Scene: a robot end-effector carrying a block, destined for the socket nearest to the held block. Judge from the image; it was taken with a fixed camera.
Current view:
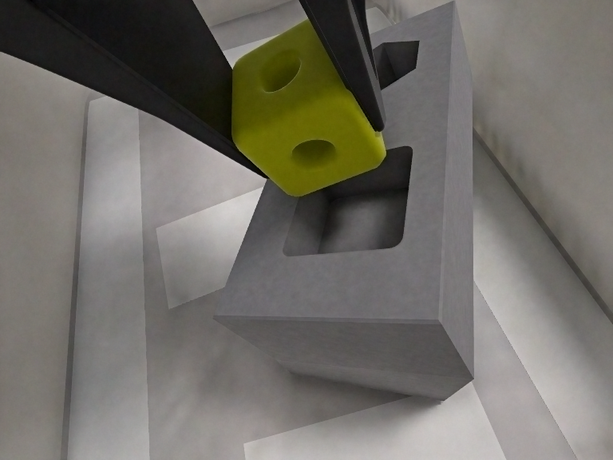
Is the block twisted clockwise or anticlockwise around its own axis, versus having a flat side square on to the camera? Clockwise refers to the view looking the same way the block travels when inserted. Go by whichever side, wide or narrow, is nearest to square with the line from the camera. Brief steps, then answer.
Across its leading end, its midline runs from [290, 162] to [379, 125]
Square to the camera, that would run from [293, 174] to [373, 113]
So it's rolled about 21° clockwise
So: Clockwise

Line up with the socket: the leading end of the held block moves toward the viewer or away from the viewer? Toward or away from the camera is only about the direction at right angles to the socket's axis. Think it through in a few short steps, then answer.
Leading end at [332, 144], socket at [347, 200]
Gap along the axis ≈ 5.2 mm
Pushed straight in, it lands at [339, 156]
Its miss has a component of 41.2 px away from the viewer
Scale that way ≈ 1.97 px/mm
Offset = 41.2 / 1.97 = 20.9 mm
So: Toward

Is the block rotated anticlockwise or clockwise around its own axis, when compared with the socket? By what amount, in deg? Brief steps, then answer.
Across its leading end, its midline runs from [290, 162] to [379, 125]
Matched to the socket, that would run from [290, 153] to [380, 134]
So it's rolled about 14° anticlockwise
So: Anticlockwise, 14°

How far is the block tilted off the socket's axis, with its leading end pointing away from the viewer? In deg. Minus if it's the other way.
+12

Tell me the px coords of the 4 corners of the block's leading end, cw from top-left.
[287, 127], [371, 89], [389, 166], [293, 202]

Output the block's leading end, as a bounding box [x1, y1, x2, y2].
[287, 89, 389, 202]

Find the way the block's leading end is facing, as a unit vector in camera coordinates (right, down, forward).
[0.47, 0.39, 0.79]

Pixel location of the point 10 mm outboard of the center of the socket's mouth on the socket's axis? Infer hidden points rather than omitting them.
[332, 177]
